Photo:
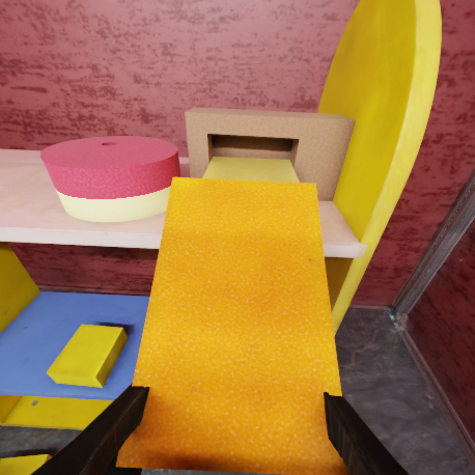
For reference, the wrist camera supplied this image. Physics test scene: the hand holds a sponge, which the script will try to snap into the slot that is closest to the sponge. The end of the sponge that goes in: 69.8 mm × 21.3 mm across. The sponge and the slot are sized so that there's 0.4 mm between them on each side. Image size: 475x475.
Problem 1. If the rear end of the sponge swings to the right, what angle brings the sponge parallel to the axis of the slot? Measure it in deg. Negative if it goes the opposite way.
1
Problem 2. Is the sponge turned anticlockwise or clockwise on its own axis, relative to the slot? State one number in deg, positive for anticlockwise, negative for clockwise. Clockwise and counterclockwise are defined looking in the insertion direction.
1
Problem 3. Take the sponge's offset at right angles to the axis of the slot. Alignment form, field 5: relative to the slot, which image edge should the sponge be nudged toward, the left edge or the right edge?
Right edge
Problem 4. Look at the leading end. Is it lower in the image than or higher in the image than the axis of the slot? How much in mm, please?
lower, 2 mm
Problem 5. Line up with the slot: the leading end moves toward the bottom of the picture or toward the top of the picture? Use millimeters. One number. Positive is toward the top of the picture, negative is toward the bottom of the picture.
2
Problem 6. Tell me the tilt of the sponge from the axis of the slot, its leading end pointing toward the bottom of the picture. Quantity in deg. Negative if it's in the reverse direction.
-26
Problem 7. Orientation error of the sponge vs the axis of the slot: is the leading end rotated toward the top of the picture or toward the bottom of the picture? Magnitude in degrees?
up, 26°
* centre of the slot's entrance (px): (252, 151)
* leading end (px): (243, 195)
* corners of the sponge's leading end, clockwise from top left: (172, 177), (316, 182), (304, 211), (181, 206)
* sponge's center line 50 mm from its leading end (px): (240, 282)
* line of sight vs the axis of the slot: 12°
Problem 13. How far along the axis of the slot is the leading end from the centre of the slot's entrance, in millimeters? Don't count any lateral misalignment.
Hard to tell from nearly end-on: probably 81 to 103 mm. A look from the side would settle it.
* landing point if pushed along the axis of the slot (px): (245, 154)
